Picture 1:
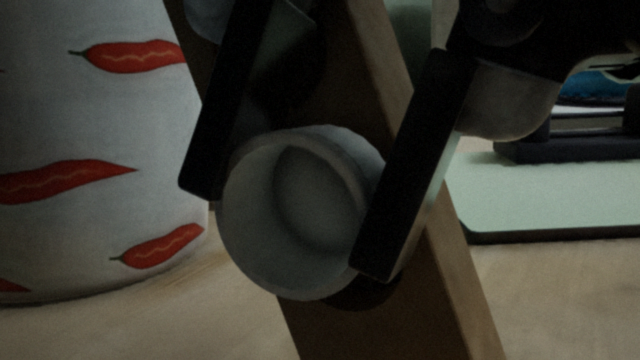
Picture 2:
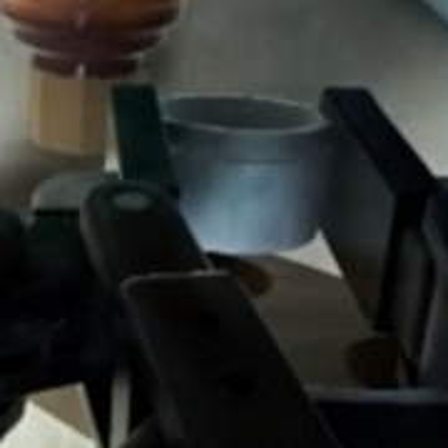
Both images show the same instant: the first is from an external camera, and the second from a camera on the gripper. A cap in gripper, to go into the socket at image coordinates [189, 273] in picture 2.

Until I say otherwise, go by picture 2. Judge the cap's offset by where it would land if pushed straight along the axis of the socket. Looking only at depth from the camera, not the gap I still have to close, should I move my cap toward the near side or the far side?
Toward the far side.

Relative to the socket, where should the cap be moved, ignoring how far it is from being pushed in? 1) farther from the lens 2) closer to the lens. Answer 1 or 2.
1

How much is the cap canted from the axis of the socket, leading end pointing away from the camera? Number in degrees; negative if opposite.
+1

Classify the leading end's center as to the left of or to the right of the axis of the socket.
right

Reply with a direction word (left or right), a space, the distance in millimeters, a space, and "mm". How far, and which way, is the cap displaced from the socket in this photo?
right 6.0 mm
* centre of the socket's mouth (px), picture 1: (342, 253)
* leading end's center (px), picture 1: (331, 191)
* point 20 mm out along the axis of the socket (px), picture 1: (305, 288)
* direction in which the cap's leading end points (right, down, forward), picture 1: [0.40, -0.22, 0.89]
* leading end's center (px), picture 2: (228, 229)
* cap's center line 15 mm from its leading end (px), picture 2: (234, 139)
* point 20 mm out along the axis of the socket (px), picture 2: (196, 167)
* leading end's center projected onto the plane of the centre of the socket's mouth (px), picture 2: (222, 314)
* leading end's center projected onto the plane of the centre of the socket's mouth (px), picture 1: (356, 175)
